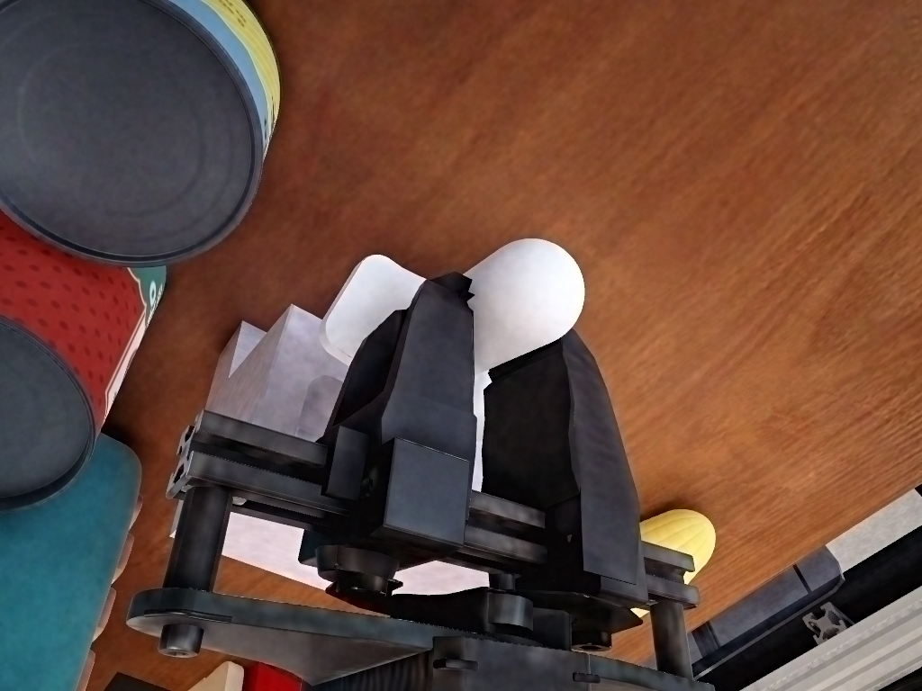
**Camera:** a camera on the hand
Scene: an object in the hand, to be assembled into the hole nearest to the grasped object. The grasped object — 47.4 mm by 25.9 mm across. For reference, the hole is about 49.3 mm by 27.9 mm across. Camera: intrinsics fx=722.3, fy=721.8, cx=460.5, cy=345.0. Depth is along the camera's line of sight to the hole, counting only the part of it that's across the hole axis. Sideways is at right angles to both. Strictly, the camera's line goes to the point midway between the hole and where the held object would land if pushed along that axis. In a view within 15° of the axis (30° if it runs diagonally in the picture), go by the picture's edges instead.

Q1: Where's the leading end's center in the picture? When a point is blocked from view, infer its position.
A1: [421, 353]
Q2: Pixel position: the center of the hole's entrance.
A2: [386, 450]
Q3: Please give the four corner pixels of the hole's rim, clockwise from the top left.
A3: [313, 367], [467, 442], [459, 532], [287, 460]
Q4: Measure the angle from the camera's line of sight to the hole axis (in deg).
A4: 41°
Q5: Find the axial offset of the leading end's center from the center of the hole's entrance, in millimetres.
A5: 29 mm
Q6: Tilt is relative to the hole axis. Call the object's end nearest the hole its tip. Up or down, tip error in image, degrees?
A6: Up 7°
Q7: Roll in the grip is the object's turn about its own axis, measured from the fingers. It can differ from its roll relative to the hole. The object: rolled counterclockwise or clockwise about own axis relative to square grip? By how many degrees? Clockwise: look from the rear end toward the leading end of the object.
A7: Clockwise, 14°
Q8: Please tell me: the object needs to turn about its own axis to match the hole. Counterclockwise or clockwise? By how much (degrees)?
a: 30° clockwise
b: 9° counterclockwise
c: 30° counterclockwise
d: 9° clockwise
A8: b
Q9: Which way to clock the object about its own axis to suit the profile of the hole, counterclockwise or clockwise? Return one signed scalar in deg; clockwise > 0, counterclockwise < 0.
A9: -9
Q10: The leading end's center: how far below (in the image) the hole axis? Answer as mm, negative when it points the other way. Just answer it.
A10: -13
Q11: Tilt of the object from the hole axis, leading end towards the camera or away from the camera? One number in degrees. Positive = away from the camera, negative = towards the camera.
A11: 20
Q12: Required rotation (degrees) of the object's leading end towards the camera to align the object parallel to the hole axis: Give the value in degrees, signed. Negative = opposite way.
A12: 20
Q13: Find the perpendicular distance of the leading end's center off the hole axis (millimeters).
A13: 13 mm
